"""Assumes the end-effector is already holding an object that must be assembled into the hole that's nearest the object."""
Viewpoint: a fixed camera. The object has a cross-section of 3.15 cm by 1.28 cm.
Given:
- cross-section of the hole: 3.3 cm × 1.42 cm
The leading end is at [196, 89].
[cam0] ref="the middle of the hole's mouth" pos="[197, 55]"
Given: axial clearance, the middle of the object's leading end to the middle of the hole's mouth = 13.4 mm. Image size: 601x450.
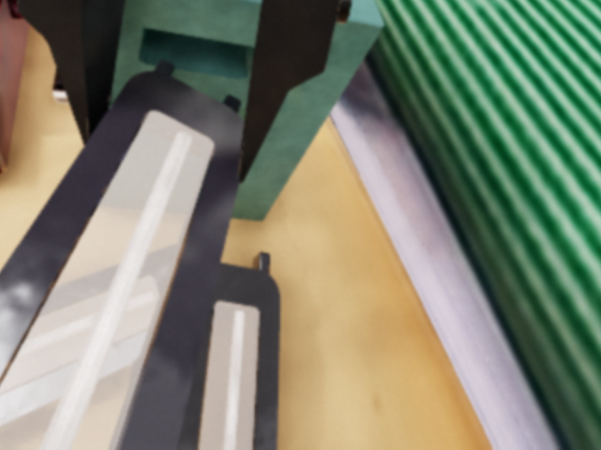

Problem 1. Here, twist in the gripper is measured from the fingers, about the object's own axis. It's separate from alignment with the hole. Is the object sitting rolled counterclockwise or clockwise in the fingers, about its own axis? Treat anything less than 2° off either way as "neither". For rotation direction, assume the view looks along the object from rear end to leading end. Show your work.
Across its leading end, its midline runs from [156, 68] to [236, 109]
Square in the fingers, that would run from [153, 80] to [240, 98]
So it's rolled about 21° clockwise
Answer: clockwise

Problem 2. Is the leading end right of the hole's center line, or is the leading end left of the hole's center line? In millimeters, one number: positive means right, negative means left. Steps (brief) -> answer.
Leading end at [196, 89], hole at [197, 55]
Gap along the axis ≈ 13.4 mm
Pushed straight in, it lands at [199, 54]
Its miss has a component of 1.6 px right
Scale that way ≈ 3.45 px/mm
Offset = 1.6 / 3.45 = 0.5 mm
Answer: 0.5

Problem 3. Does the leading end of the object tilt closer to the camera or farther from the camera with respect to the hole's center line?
farther

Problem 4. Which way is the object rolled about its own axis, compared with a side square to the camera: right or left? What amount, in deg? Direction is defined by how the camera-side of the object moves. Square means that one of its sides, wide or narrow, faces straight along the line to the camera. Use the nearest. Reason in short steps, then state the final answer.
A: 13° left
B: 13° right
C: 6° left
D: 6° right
Across its leading end, its midline runs from [156, 68] to [236, 109]
Square to the camera, that would run from [154, 71] to [237, 106]
So it's rolled about 6° right
Answer: D

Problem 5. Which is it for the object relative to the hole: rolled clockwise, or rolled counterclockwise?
clockwise

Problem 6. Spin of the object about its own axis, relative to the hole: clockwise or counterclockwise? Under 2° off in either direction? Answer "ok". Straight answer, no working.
clockwise

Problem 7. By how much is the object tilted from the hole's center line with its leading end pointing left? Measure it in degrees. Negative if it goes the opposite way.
-13

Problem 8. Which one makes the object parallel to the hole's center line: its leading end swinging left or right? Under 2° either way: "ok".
left

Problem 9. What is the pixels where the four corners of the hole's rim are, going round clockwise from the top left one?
[142, 27], [258, 47], [245, 80], [137, 63]

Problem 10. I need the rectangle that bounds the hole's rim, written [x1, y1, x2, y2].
[137, 27, 258, 80]

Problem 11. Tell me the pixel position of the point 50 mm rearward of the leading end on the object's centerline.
[118, 267]

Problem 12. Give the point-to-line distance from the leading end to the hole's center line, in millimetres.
0.6 mm
